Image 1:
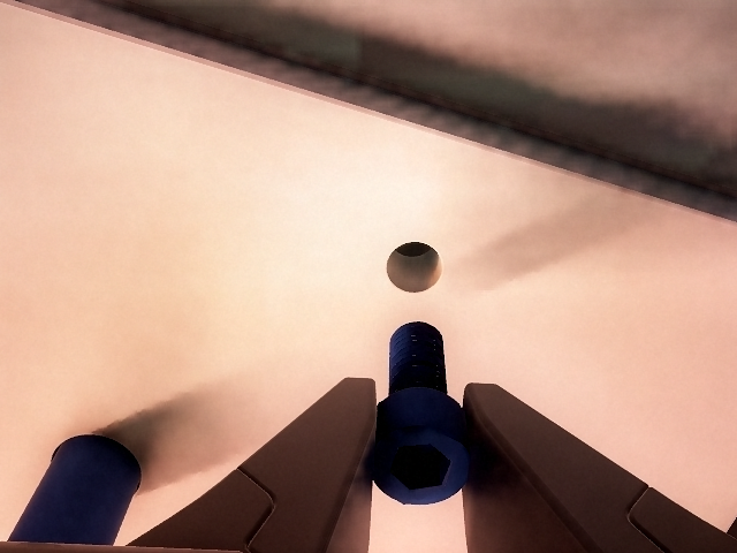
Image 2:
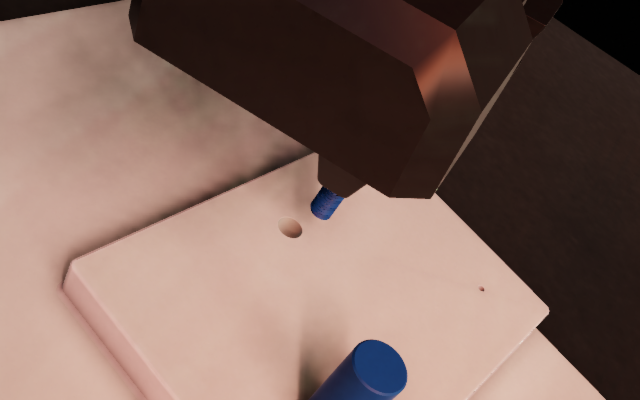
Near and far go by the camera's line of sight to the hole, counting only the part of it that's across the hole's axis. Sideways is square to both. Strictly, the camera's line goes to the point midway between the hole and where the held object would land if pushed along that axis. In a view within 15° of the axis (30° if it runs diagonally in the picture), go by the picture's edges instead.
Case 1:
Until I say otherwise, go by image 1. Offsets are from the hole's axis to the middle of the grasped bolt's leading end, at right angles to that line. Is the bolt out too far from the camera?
Yes
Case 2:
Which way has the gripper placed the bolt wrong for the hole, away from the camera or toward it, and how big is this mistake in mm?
Away from the camera, 5 mm.
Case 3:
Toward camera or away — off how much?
5 mm away from the camera.
